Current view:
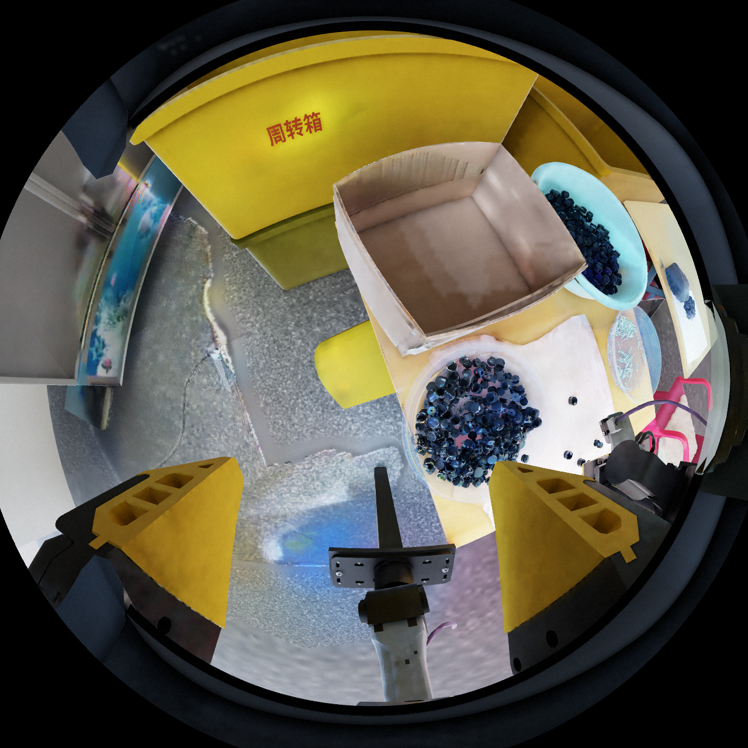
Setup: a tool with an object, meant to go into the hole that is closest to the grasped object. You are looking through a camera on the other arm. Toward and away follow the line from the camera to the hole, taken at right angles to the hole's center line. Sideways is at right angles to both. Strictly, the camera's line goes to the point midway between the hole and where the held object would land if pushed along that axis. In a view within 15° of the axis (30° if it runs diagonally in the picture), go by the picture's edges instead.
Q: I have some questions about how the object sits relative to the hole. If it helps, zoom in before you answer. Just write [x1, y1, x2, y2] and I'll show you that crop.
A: [550, 430, 650, 530]
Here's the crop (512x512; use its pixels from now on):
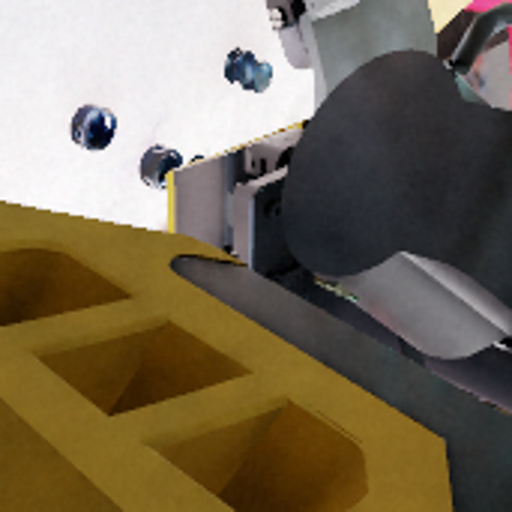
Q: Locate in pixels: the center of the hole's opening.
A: [169, 170]
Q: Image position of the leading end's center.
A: [195, 171]
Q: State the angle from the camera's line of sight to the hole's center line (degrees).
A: 48
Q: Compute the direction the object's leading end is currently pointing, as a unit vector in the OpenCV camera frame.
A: [0.11, 0.02, 0.99]
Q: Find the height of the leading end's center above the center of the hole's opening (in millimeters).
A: 15.3
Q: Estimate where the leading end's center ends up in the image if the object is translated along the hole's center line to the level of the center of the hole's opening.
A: [169, 162]
